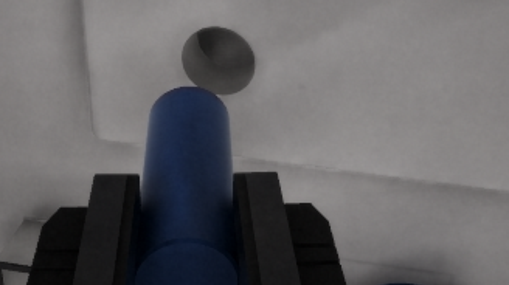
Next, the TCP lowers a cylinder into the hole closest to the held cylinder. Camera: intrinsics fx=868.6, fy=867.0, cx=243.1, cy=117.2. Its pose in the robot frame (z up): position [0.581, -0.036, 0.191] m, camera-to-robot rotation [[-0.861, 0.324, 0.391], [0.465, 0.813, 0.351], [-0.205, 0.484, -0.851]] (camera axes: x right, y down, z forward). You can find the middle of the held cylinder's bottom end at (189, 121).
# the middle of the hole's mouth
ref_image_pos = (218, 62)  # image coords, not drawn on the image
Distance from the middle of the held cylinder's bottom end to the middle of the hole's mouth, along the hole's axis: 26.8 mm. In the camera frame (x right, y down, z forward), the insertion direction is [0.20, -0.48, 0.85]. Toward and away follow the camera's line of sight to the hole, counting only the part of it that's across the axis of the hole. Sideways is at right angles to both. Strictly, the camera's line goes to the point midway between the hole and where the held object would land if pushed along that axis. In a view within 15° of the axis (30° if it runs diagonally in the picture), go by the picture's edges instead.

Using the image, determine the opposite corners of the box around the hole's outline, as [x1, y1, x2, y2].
[181, 27, 254, 95]
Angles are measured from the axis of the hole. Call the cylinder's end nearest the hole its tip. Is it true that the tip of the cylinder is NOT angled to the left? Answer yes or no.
no
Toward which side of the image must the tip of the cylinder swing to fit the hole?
Right
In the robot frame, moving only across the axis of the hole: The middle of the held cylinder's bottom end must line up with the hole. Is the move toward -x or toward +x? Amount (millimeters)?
0 mm
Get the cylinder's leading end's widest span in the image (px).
81 px
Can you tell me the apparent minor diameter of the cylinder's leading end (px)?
71 px
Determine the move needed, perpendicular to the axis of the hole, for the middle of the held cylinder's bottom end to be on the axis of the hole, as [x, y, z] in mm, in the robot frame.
[0.2, -0.4, 0.0]
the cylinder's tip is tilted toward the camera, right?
no
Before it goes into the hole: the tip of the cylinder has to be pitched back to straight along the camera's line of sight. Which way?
Toward the lens
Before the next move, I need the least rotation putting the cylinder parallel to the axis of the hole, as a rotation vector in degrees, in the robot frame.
[6, 14, 0]
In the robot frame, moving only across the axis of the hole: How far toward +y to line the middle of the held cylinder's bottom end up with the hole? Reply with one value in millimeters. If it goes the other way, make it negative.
0
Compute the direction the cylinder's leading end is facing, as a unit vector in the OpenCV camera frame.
[-0.06, -0.47, 0.88]
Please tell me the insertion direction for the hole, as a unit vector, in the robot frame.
[0.00, 0.00, -1.00]
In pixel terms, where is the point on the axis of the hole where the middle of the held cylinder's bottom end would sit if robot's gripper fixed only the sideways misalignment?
(187, 119)
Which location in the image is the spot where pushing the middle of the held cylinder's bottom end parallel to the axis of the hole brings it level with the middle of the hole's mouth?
(219, 63)
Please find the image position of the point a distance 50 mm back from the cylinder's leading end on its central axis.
(190, 281)
